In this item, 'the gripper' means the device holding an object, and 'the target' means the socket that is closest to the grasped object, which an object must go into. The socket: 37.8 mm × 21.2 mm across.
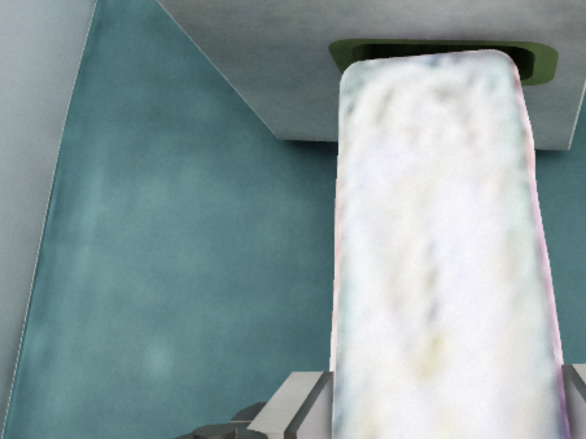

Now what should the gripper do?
Tilt the object's rear end 6° left and 17° farther from the camera, pivoting on its leading end. Move the object 2.7 mm right and 5.4 mm farther from the camera. Then guide it straight in.

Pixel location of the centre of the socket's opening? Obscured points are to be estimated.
[443, 63]

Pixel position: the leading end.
[429, 74]

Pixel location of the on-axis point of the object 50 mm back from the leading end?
[443, 306]

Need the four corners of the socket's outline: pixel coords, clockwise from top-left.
[346, 42], [536, 46], [532, 82], [362, 78]

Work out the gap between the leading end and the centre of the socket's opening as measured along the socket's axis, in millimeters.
4.5 mm

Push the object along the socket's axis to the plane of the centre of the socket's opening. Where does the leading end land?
[431, 53]
